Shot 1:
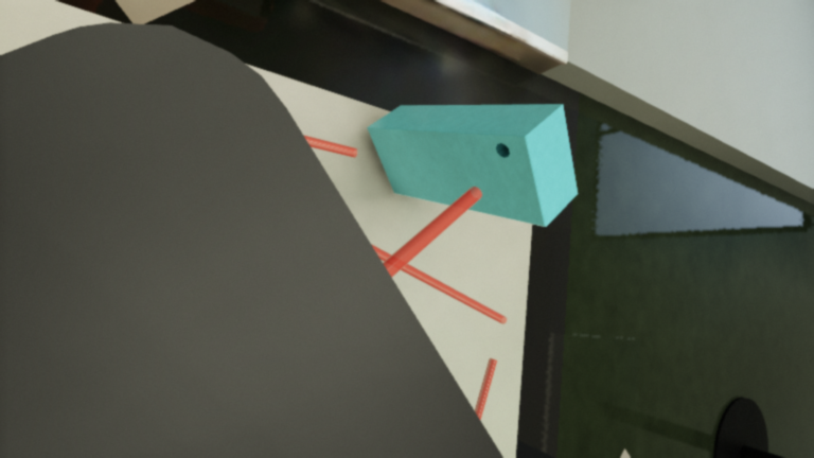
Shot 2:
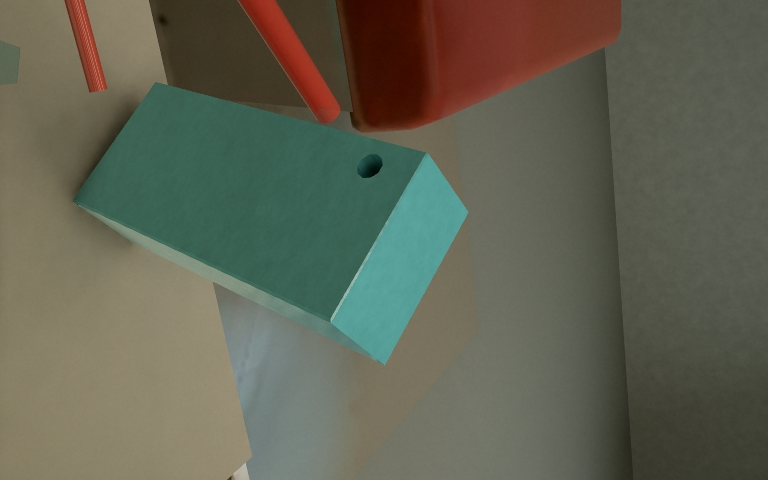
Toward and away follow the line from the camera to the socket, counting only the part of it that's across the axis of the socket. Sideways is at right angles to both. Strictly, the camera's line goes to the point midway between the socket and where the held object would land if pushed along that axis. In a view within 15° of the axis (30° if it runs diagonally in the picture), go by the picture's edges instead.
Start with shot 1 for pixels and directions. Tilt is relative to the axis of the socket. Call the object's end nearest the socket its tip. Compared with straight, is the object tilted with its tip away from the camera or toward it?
It's tilted with its tip away from the camera.
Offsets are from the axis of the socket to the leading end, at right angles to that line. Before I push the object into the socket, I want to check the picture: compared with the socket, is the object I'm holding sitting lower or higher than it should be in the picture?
lower
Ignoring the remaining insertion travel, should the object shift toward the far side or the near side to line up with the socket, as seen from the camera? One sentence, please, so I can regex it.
It should shift toward the far side.
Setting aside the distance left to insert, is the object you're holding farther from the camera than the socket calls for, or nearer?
Nearer
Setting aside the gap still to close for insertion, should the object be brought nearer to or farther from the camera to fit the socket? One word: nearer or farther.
farther
